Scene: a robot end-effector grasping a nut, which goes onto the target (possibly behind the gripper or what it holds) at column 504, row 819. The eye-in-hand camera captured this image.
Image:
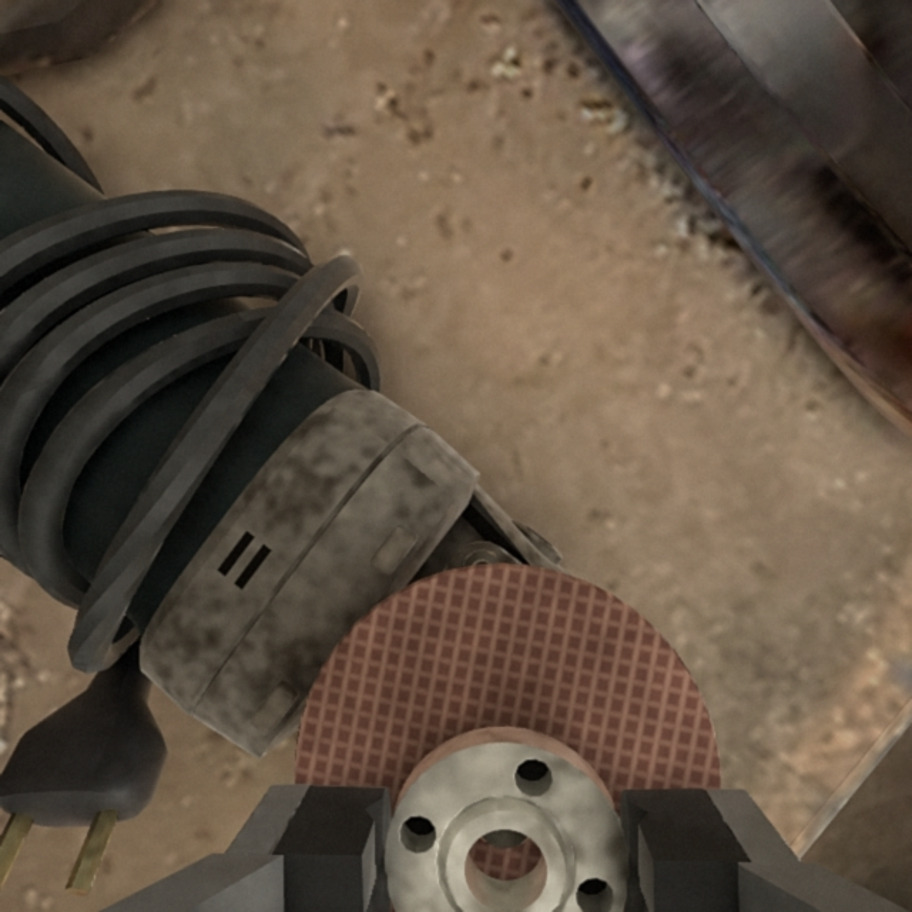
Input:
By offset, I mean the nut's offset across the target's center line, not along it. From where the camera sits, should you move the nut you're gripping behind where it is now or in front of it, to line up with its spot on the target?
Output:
In front
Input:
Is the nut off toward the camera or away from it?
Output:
away
